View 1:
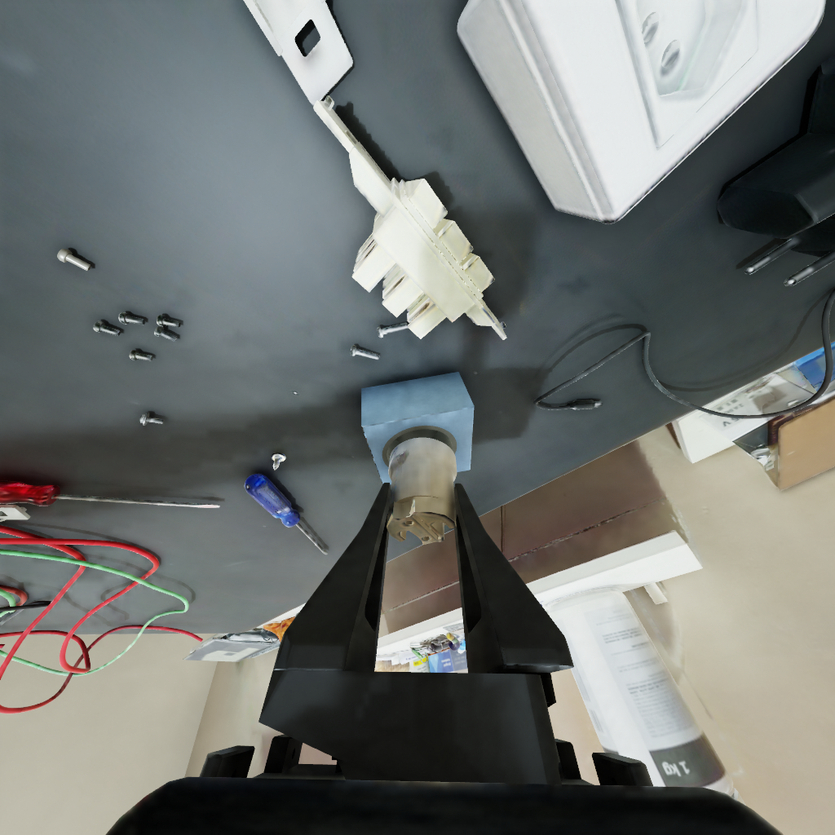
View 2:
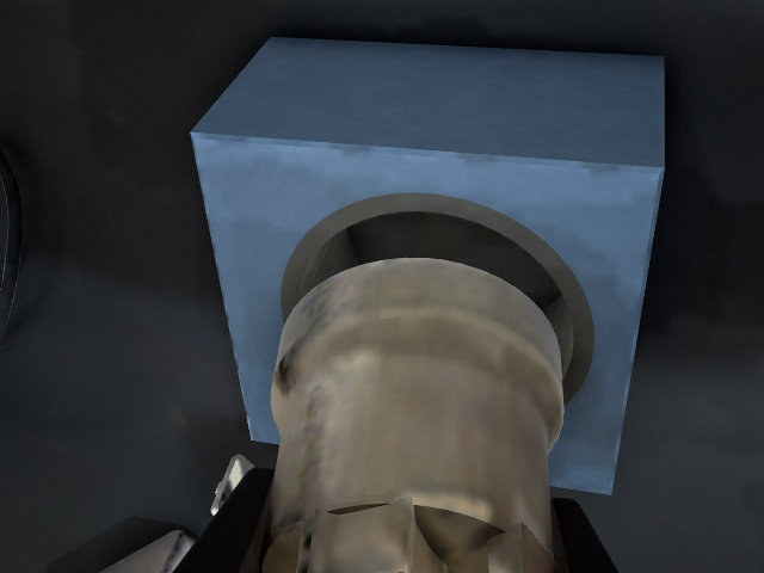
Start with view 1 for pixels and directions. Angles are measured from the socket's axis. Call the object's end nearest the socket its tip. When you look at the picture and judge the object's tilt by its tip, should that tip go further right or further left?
The tip should go further left.
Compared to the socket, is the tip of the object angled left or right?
Right.
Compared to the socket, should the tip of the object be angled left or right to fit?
Left.
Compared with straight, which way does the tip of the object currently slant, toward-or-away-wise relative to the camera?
Away from the camera
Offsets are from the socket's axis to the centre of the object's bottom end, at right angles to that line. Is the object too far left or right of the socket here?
right
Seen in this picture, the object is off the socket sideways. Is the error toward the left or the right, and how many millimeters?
Toward the right, 0.6 mm
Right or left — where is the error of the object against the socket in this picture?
Right
